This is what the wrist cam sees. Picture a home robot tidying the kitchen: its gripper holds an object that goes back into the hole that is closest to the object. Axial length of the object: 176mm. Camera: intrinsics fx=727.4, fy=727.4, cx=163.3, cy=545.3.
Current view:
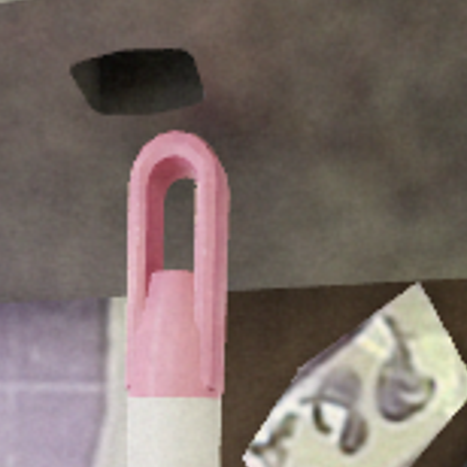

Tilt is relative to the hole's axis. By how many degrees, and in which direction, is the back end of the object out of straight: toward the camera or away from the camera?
8°, away from the camera
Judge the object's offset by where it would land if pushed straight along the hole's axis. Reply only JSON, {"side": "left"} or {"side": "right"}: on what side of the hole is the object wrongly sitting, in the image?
{"side": "right"}
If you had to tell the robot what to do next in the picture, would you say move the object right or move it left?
I'd say move it left.
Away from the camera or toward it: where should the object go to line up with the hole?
Toward it
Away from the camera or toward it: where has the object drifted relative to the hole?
Away from it
